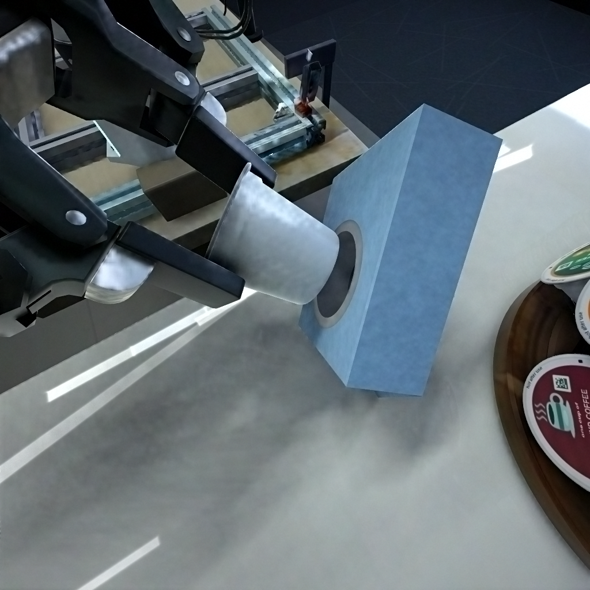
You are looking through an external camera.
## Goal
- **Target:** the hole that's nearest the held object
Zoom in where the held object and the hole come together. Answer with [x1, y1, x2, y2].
[160, 150, 400, 390]
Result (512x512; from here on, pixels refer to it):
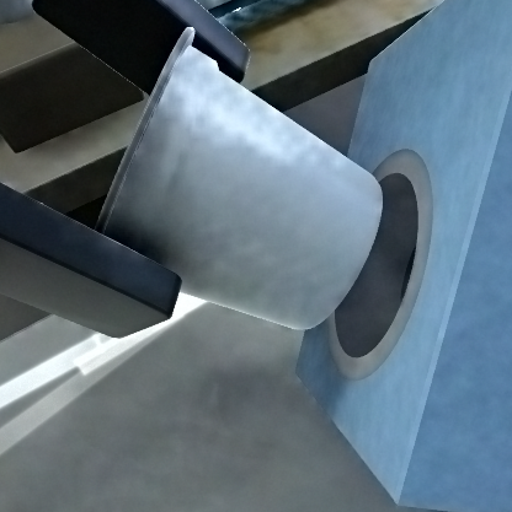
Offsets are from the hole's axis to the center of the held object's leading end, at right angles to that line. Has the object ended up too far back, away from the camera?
Yes
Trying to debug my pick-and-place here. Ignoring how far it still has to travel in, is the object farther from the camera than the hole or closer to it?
Farther
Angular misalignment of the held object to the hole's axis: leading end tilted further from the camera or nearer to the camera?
Further
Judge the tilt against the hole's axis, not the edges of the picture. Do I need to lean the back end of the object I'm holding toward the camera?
No.
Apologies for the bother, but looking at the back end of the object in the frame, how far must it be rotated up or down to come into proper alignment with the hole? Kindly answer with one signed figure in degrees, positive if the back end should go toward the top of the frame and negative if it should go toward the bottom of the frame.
-12°
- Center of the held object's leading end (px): (334, 254)
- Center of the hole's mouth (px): (369, 265)
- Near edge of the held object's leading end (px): (368, 263)
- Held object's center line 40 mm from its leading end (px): (157, 167)
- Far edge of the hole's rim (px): (341, 258)
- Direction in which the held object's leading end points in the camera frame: [0.87, 0.38, 0.30]
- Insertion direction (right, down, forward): [0.95, 0.20, 0.23]
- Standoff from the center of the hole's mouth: 7 mm
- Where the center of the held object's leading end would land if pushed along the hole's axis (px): (365, 262)
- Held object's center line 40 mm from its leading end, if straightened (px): (144, 209)
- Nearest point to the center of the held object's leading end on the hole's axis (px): (338, 258)
